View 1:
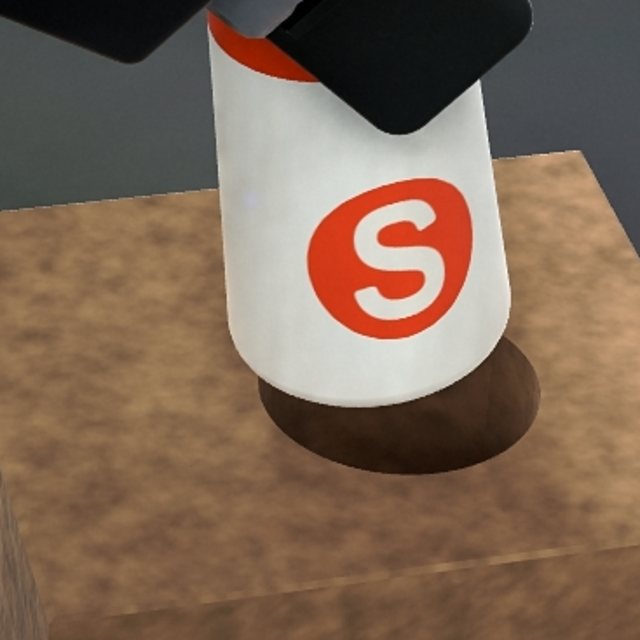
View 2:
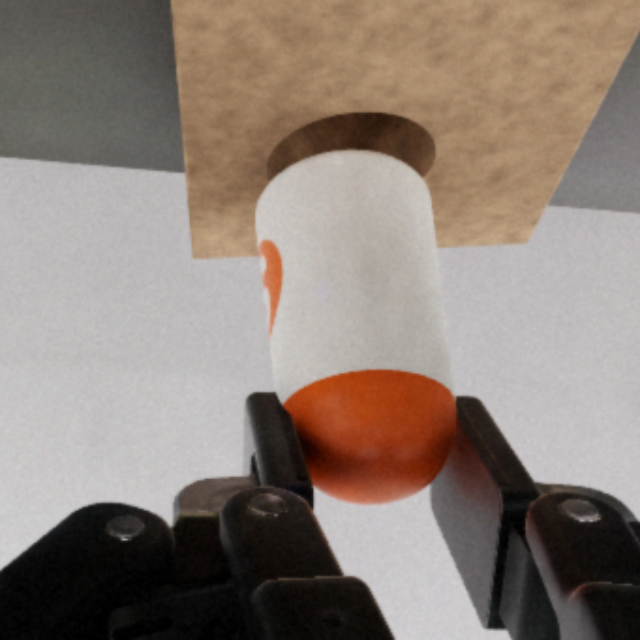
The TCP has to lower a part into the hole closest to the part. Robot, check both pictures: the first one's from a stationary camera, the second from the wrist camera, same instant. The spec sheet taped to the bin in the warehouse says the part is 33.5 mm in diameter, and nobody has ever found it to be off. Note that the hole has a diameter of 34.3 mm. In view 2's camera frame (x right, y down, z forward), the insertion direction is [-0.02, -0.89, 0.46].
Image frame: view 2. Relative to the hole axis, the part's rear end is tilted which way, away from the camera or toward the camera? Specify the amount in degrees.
toward, 8.6°
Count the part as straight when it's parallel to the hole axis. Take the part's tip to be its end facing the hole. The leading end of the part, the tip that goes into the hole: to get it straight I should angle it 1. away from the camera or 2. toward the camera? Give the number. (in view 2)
2
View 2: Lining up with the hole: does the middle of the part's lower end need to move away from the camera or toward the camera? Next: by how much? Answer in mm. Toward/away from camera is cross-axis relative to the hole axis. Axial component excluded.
away, 5.8 mm
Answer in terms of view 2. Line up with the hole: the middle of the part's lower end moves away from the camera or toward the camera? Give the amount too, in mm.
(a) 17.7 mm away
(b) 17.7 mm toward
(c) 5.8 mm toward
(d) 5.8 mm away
d
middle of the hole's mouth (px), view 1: [399, 386]
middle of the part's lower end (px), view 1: [371, 325]
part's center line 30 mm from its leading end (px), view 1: [349, 122]
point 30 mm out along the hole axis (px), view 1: [415, 182]
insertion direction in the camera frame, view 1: [-0.08, 0.81, 0.58]
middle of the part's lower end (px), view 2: [340, 203]
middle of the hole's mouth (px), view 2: [350, 164]
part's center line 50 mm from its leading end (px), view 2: [368, 433]
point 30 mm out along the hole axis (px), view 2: [366, 293]
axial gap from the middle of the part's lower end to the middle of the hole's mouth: 12.7 mm
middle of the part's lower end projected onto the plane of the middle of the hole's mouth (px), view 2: [334, 149]
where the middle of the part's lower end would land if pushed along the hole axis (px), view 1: [365, 409]
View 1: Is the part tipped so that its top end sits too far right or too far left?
left
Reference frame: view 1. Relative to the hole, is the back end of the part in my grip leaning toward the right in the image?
No
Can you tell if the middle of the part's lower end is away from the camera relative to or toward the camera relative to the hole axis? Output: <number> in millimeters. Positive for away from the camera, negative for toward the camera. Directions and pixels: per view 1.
-5.2
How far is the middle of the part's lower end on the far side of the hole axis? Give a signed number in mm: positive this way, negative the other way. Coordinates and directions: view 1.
-5.2
